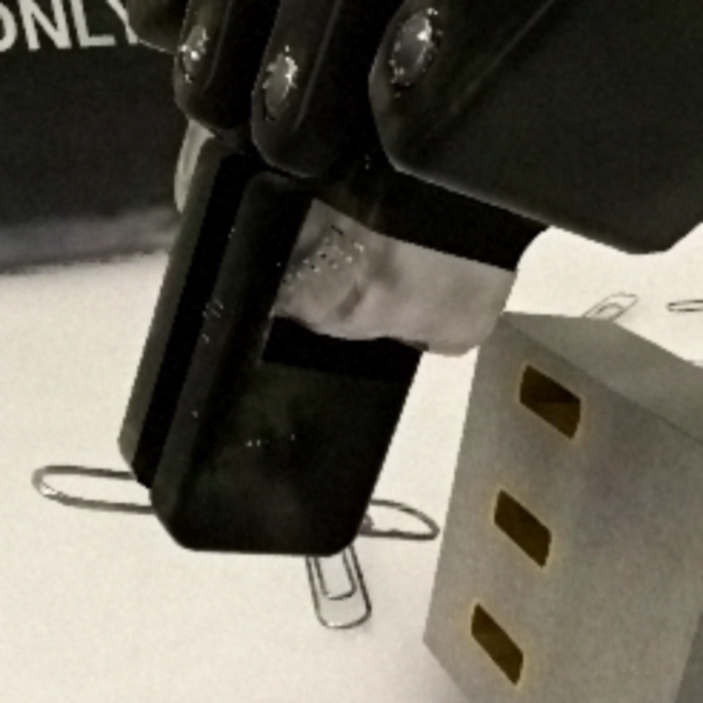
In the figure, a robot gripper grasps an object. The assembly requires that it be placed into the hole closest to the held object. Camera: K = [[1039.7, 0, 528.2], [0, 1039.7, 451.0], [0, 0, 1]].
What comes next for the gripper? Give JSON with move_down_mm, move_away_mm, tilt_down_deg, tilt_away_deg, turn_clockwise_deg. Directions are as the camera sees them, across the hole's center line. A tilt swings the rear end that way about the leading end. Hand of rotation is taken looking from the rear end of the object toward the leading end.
{"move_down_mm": 1.2, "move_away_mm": 4.5, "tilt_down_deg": 7, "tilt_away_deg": 11, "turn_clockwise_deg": -1}

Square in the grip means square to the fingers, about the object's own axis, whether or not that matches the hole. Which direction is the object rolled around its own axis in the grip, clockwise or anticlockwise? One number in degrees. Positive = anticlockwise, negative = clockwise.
1.6

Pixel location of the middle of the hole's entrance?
(521, 526)

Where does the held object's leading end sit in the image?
(433, 522)

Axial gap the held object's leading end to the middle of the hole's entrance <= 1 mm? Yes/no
no

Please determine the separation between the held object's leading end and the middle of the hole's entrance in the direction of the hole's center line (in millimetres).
15.9

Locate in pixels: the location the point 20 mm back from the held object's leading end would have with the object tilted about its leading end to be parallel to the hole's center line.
(282, 530)

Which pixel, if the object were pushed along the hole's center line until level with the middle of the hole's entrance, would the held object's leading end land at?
(538, 517)

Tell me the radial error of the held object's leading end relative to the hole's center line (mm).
4.7
